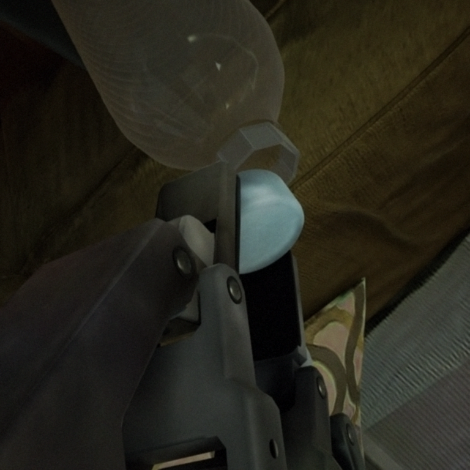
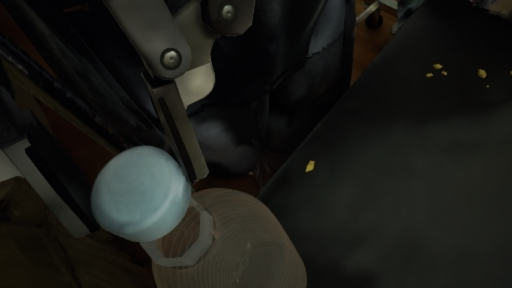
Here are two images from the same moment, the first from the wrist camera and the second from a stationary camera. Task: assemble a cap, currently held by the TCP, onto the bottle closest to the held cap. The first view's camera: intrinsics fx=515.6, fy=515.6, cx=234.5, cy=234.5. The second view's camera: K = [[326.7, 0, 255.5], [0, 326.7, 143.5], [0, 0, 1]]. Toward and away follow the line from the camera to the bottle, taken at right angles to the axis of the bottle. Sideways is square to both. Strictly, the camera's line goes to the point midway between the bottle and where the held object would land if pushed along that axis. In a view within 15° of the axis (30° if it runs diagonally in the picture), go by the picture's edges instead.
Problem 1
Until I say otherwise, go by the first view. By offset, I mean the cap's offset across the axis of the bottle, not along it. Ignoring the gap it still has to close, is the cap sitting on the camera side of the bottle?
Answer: No

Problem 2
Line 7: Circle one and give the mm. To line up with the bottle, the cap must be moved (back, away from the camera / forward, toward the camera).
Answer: Forward, toward the camera, 2 mm

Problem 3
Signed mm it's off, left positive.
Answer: 12 mm
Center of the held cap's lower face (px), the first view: (239, 209)
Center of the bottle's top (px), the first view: (264, 175)
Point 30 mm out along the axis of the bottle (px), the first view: (316, 246)
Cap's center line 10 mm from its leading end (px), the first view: (254, 233)
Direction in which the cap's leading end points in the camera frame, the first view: [-0.41, -0.69, 0.60]
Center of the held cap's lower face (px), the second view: (151, 198)
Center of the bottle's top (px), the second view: (172, 227)
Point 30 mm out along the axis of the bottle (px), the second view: (123, 199)
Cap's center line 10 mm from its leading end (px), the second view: (136, 188)
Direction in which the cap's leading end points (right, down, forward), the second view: [0.20, 0.47, 0.86]
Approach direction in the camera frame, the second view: [0.20, 0.46, 0.86]
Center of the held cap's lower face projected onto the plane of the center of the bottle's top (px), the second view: (156, 202)
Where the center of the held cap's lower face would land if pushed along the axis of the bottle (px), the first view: (233, 200)
